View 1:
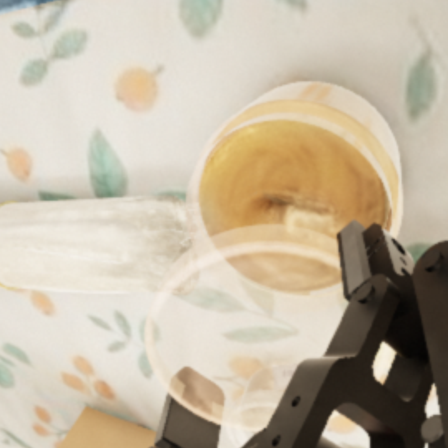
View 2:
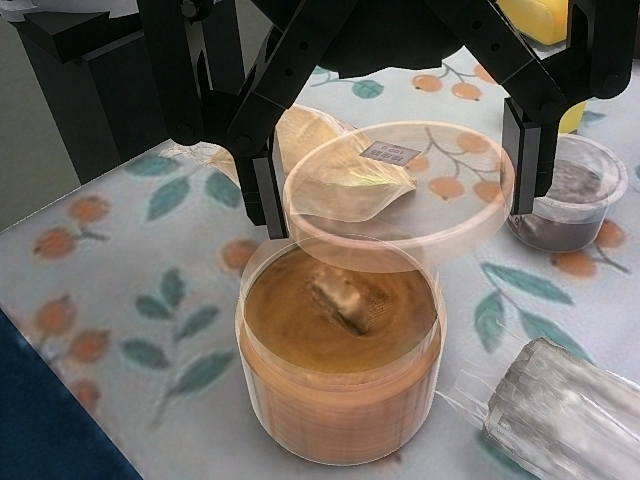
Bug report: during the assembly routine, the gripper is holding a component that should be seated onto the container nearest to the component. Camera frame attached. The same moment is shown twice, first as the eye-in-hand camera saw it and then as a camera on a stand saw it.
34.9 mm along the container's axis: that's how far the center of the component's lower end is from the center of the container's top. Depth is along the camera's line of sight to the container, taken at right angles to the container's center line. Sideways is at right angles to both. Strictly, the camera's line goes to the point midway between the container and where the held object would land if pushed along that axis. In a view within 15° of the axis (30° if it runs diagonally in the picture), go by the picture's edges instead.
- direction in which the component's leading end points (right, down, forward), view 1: [-0.05, -0.54, 0.84]
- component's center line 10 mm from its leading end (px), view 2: (393, 175)
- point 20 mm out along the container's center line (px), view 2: (338, 270)
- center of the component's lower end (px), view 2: (395, 198)
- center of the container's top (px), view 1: (289, 210)
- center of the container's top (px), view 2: (339, 303)
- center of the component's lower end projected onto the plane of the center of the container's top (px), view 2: (390, 260)
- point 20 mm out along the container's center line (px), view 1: (278, 234)
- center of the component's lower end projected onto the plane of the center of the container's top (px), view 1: (289, 280)
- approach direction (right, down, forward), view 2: [0.03, 0.67, 0.74]
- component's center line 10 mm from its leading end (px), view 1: (270, 352)
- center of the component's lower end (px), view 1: (270, 333)
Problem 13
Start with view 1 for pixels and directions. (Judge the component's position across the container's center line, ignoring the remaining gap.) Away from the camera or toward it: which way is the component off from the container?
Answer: away
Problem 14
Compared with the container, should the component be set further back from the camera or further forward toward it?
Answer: Further forward
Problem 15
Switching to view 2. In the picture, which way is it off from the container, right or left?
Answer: right
